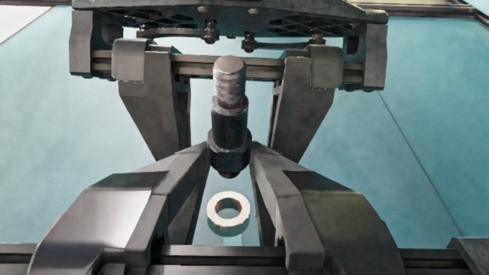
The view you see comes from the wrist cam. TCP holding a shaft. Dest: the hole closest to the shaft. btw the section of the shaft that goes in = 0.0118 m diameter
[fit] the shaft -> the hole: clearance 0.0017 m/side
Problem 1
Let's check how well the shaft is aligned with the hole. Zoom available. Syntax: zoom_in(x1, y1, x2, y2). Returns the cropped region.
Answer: zoom_in(100, 20, 310, 230)
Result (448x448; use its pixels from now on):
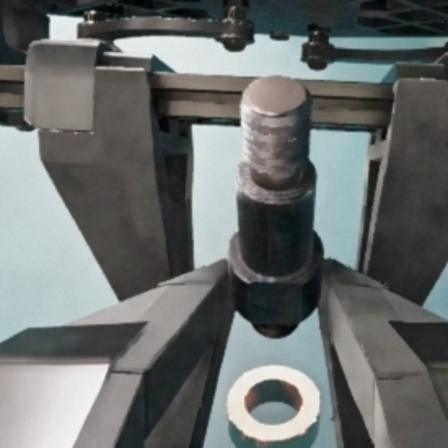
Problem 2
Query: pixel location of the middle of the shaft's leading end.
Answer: [274, 320]
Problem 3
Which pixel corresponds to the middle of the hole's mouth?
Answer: [273, 401]
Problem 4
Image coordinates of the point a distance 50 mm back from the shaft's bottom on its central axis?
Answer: [275, 166]
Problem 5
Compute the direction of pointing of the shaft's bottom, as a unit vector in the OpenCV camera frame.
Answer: [-0.04, 0.63, 0.77]
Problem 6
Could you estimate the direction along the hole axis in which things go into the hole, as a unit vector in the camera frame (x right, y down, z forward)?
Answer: [-0.03, 0.77, 0.64]
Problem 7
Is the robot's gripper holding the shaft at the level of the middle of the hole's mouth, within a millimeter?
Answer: no
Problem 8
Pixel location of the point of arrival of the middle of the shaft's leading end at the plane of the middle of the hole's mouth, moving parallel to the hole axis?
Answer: [274, 405]
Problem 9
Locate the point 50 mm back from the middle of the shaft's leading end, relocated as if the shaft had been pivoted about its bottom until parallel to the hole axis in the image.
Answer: [274, 134]
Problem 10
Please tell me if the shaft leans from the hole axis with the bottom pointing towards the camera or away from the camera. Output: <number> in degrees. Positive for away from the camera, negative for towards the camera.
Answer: 11
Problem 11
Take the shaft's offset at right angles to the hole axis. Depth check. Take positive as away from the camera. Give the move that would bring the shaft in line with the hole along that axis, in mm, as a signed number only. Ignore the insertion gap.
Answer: +2
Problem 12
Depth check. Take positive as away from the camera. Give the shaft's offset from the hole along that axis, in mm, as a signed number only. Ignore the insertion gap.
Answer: -2
